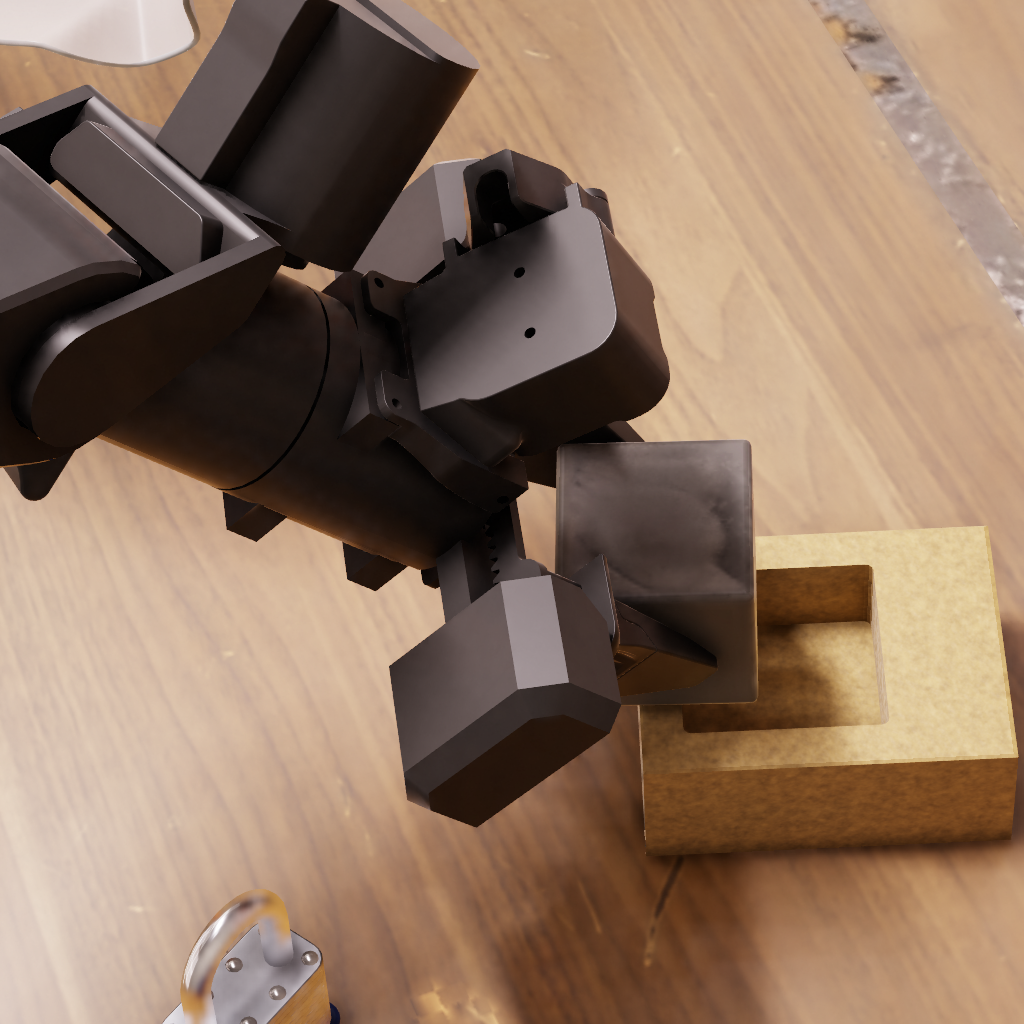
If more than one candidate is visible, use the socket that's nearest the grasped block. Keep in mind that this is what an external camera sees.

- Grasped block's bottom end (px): (662, 627)
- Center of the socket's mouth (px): (779, 647)
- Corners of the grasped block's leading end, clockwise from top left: (568, 552), (755, 547), (758, 705), (566, 709)
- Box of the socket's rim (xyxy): [673, 564, 889, 733]
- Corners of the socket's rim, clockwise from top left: (673, 573), (872, 564), (889, 724), (683, 733)
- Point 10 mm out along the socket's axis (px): (779, 625)
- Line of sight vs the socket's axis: 38°
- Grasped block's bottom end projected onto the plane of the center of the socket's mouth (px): (662, 639)
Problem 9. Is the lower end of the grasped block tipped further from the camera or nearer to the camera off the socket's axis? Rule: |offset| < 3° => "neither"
Further
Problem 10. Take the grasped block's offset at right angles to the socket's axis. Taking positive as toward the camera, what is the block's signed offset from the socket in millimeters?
-3.0 mm
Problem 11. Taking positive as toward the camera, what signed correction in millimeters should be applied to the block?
+3.0 mm
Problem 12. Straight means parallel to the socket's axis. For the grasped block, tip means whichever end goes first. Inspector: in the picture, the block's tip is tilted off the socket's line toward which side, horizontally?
Right
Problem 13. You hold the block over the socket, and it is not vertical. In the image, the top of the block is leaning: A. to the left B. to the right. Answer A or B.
A
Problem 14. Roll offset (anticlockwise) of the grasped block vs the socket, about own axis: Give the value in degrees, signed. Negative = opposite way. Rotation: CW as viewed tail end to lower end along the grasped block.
-3
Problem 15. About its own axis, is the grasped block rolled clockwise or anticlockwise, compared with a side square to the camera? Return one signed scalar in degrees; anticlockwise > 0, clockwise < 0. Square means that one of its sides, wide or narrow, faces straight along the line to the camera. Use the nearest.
-4
